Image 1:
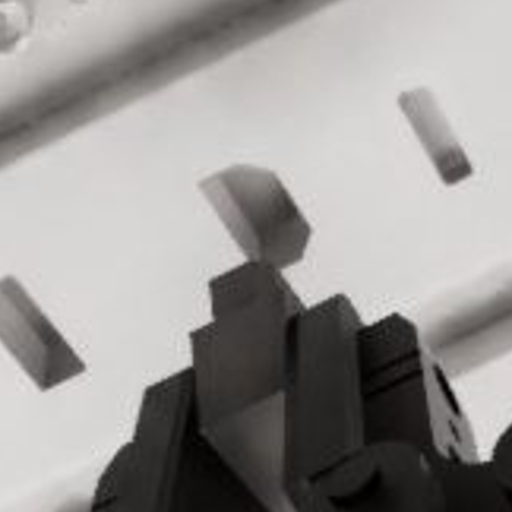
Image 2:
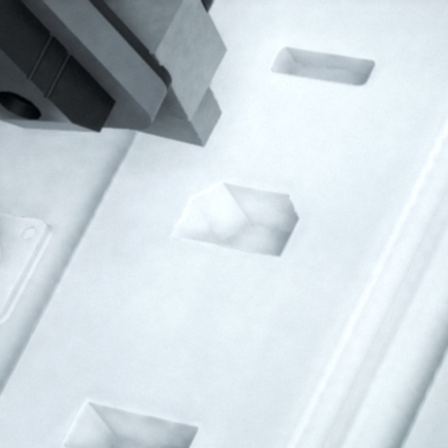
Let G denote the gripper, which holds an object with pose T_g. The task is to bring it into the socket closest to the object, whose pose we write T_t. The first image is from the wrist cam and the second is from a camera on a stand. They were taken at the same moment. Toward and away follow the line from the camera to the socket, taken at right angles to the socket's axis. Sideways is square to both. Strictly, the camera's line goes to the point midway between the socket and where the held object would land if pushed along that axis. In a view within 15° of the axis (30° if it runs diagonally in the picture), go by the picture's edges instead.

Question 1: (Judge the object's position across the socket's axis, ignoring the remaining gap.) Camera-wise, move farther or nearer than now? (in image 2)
Nearer

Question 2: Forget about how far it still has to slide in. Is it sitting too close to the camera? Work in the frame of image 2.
No

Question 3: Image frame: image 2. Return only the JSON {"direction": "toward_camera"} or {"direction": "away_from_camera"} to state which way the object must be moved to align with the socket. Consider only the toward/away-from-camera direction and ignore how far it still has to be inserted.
{"direction": "toward_camera"}

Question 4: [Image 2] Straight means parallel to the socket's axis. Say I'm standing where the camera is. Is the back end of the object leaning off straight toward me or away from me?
Toward

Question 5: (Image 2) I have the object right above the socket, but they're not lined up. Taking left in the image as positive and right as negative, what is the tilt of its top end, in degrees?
-4°

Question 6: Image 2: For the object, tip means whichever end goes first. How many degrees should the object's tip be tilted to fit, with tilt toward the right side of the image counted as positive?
4°

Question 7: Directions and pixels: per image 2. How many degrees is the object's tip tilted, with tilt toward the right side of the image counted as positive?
-4°
